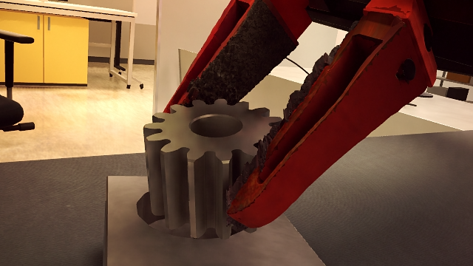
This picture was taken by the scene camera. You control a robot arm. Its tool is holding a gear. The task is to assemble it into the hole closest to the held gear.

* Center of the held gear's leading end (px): [216, 195]
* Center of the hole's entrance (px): [195, 207]
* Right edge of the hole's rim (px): [253, 214]
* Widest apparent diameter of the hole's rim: 117 px
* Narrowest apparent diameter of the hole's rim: 54 px
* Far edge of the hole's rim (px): [199, 184]
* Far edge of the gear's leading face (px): [217, 162]
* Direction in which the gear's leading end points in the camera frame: [-0.02, 0.89, 0.45]
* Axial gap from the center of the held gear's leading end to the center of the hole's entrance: 13.8 mm
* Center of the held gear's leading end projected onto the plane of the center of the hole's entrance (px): [211, 233]
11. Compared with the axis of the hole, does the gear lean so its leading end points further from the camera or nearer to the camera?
Further
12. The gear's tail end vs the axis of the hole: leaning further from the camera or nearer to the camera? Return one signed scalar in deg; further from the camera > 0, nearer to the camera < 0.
-11
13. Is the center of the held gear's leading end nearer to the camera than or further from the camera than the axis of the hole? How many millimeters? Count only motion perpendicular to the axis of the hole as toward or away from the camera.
Nearer, 17.4 mm
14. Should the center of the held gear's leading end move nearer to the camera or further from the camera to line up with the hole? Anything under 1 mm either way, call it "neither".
Further
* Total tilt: 13°
